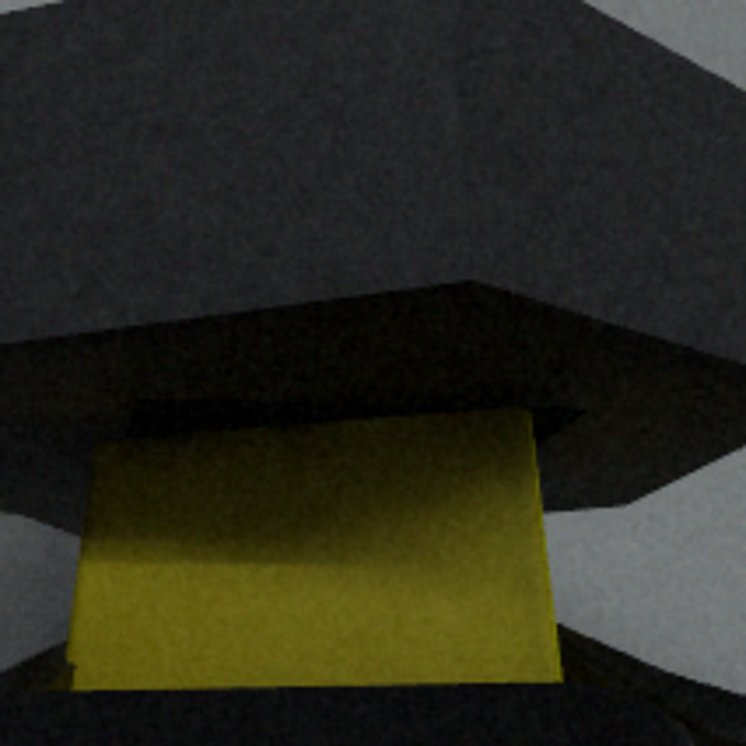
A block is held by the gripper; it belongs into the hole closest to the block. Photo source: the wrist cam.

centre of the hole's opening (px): (327, 456)
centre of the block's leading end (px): (334, 492)
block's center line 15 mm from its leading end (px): (335, 627)
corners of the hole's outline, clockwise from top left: (135, 397), (591, 408), (463, 497), (110, 495)
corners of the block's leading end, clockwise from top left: (90, 432), (529, 399), (528, 540), (181, 565)
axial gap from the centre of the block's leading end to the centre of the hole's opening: 4 mm
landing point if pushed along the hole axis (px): (333, 457)
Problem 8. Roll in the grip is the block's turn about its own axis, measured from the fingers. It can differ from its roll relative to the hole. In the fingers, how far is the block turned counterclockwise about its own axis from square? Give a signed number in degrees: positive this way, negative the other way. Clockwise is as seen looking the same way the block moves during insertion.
8
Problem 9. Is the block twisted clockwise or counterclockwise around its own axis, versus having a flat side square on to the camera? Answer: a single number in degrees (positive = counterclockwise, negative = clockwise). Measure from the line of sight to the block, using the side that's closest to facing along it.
6
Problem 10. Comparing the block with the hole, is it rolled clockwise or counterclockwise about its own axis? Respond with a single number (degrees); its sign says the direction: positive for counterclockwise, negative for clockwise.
18
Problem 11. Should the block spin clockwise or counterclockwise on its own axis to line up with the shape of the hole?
clockwise
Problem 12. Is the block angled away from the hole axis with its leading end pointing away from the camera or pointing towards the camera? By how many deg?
8 degrees away
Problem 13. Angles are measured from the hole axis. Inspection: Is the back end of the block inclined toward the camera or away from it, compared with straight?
The back end is inclined 8° toward the camera.
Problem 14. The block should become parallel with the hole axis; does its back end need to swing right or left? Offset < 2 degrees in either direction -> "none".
none
